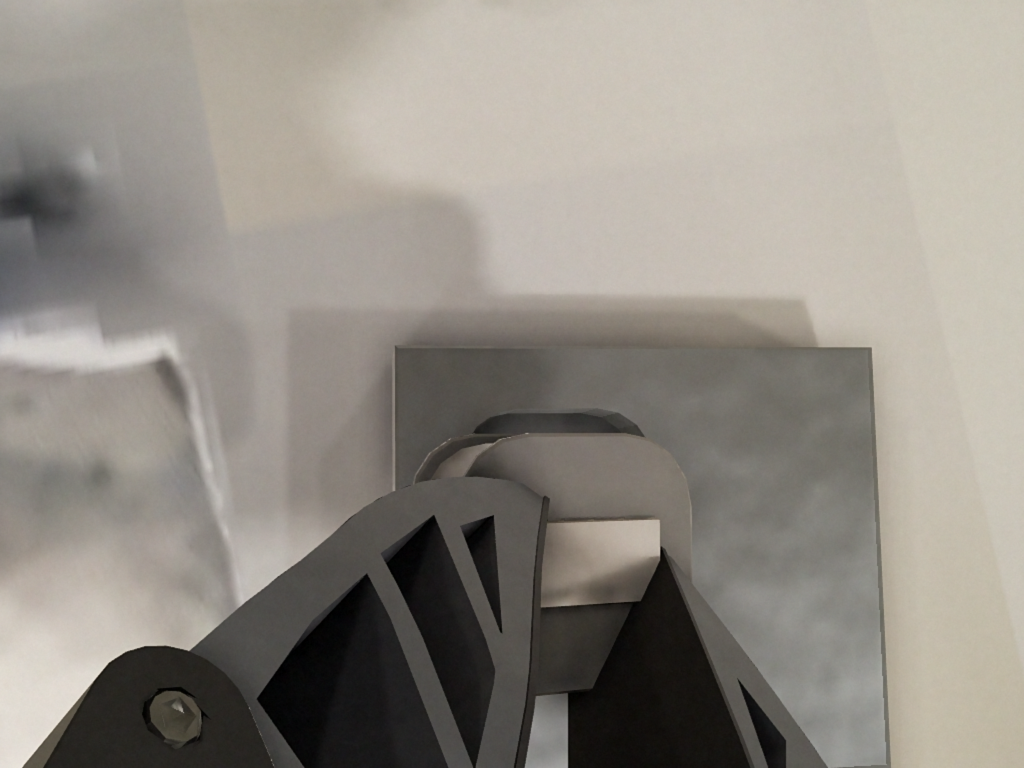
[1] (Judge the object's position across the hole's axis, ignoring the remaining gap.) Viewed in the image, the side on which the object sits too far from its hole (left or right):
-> Left
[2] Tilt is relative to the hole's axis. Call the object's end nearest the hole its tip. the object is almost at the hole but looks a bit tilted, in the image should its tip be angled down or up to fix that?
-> its tip should be angled down.
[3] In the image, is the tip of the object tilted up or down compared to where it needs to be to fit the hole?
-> up
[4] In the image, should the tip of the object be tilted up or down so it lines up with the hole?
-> down
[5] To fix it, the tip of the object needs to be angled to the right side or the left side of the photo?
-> It needs to be angled to the right side.
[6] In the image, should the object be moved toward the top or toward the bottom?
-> Top
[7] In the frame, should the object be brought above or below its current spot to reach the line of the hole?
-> Above
